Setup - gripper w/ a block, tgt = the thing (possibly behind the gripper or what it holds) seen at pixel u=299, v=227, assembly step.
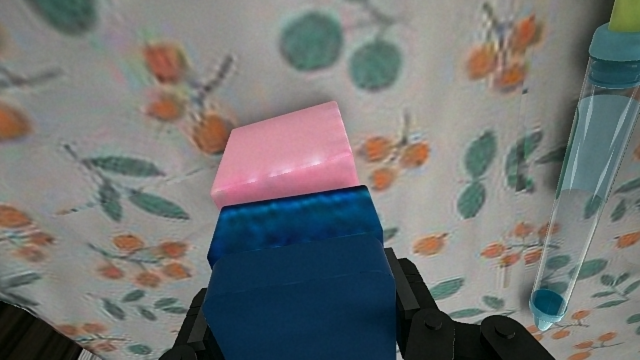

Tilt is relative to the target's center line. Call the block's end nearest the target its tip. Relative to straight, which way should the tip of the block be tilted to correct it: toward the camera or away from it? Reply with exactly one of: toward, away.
toward
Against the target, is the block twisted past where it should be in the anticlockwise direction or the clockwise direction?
clockwise
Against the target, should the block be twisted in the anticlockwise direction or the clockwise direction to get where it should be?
anticlockwise
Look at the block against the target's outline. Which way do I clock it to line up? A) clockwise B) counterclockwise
B
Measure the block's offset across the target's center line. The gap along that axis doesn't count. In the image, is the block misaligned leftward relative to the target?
No
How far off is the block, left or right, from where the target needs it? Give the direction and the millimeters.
2.2 mm right
